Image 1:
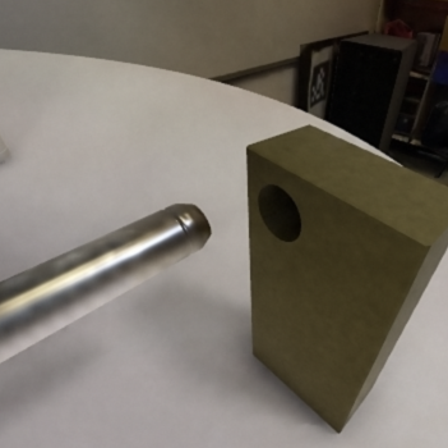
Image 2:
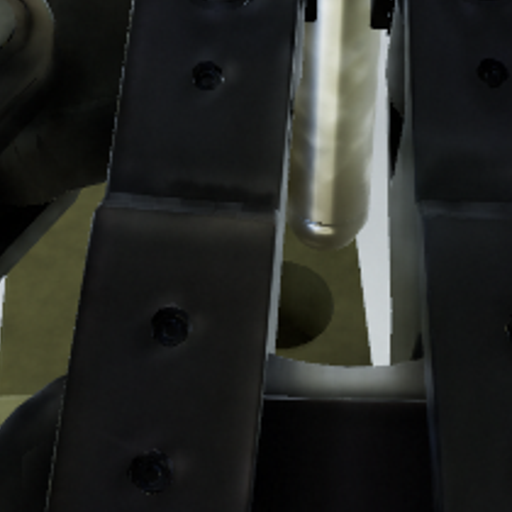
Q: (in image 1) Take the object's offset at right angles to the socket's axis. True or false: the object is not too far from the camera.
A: False
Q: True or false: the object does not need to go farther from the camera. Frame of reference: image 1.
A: True
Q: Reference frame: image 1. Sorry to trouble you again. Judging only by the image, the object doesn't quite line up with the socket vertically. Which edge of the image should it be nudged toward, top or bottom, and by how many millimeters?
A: Bottom, 7 mm
